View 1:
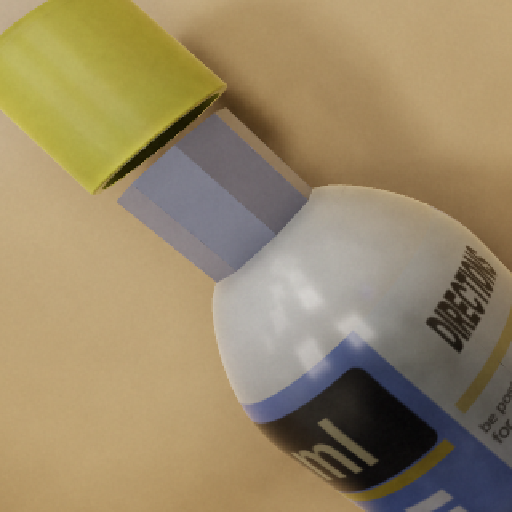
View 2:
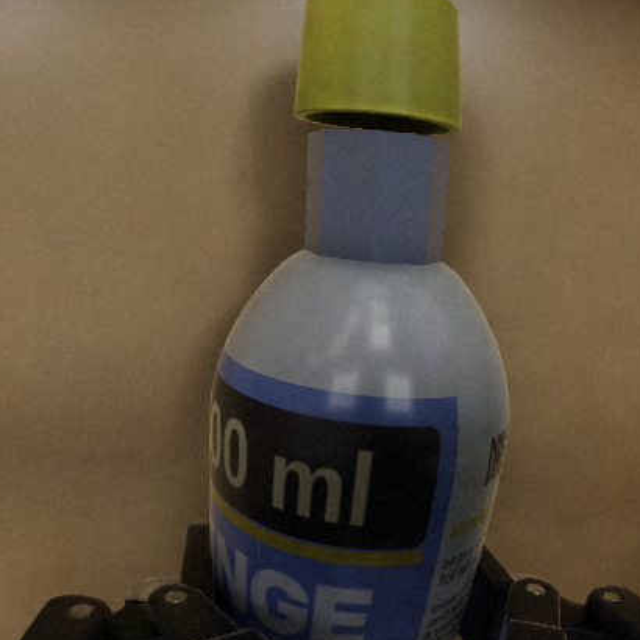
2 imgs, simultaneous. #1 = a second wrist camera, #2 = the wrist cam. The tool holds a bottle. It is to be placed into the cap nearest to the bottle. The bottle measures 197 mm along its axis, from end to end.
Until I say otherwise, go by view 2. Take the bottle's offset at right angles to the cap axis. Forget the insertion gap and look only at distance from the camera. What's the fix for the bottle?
Move it away from the camera.
